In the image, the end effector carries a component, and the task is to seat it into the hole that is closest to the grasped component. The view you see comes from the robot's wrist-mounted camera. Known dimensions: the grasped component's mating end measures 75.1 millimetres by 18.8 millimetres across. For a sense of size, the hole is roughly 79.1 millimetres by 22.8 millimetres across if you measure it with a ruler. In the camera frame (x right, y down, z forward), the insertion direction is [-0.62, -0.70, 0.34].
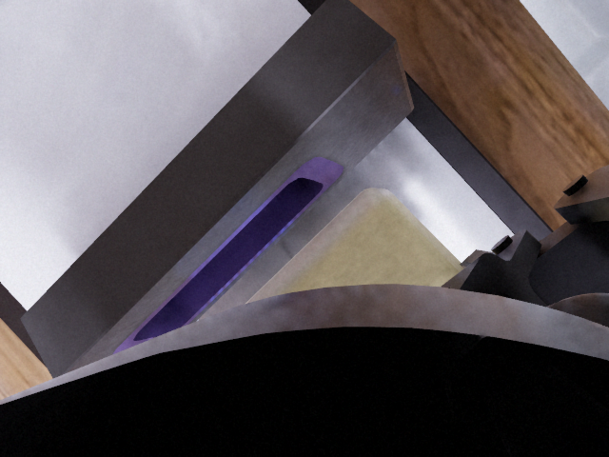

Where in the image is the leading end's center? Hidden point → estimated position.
(297, 257)
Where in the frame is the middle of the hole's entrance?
(230, 261)
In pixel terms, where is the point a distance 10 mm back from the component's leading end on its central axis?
(316, 280)
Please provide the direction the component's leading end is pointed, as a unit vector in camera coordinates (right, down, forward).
[-0.65, -0.72, 0.25]
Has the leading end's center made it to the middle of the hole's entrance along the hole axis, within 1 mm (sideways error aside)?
no
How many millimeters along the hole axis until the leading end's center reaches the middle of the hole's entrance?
13.0 mm
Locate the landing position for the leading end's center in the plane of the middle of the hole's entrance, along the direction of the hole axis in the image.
(273, 230)
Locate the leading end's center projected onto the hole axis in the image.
(253, 290)
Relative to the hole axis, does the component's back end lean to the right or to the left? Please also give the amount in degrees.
right, 1°
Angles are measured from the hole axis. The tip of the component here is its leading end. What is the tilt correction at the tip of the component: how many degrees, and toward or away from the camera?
5° away from the camera
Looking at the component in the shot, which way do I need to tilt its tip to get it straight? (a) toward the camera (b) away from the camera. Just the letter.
b
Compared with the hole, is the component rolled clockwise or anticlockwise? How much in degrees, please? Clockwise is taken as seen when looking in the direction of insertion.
0°
